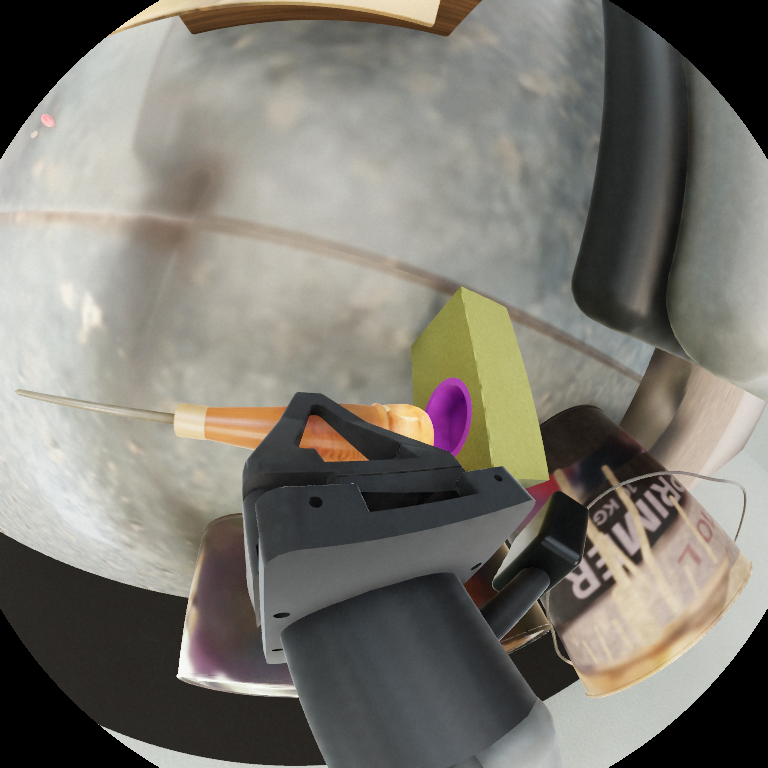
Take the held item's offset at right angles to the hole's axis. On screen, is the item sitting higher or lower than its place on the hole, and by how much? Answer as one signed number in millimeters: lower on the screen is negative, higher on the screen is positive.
-12 mm

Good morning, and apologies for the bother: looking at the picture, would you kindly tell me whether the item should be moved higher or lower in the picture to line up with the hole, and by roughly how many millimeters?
Higher, by 12 mm

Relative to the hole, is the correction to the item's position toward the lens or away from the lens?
Toward the lens

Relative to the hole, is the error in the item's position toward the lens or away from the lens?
Away from the lens

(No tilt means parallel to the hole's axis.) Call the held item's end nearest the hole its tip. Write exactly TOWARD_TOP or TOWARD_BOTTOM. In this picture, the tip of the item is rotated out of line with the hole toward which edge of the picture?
TOWARD_TOP
